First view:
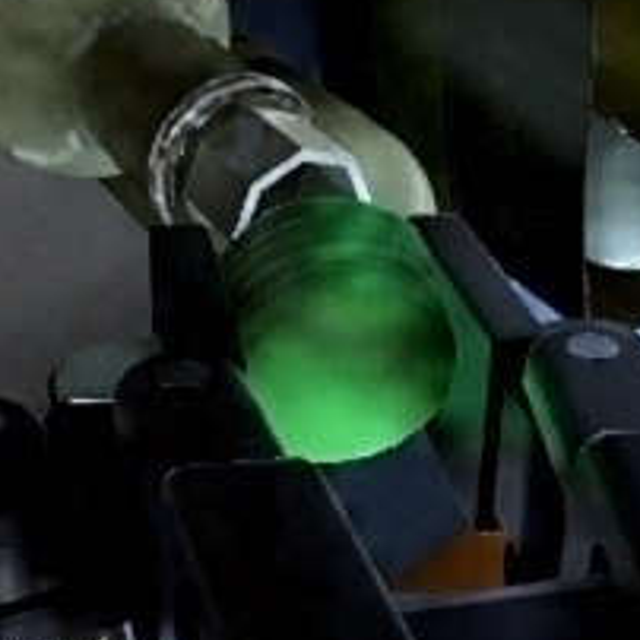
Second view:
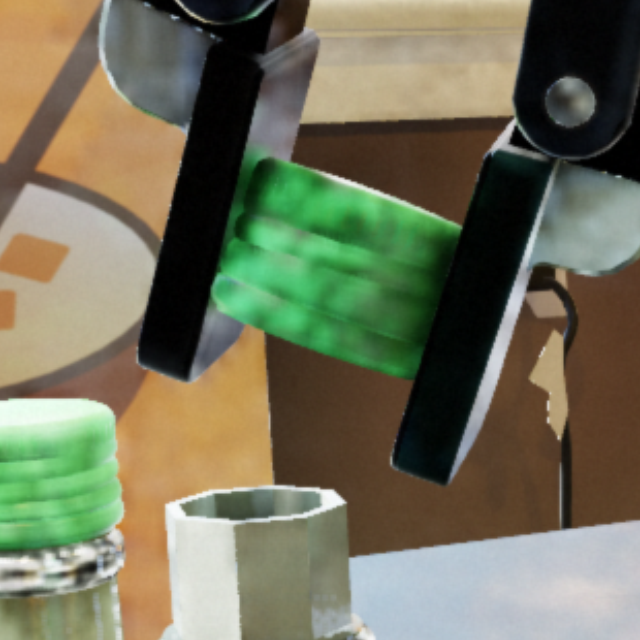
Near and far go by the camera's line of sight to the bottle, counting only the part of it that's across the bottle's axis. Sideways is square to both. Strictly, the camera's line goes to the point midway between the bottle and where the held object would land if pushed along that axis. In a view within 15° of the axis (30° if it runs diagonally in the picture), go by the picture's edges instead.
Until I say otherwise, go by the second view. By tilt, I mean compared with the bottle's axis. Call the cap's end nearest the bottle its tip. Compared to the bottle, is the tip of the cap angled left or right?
Left.
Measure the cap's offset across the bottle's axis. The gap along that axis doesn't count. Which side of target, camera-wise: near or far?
Near.
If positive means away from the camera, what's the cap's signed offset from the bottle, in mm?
-6.5 mm
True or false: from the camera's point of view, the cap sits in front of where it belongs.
True
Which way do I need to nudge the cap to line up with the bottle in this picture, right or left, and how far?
Left, 7.9 mm
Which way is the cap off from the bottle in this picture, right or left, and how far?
Right, 7.9 mm
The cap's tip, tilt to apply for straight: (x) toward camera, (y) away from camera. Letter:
y
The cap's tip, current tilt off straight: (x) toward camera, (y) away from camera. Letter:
x
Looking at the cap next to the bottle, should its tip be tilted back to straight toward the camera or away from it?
Its tip should be tilted back away from the camera.
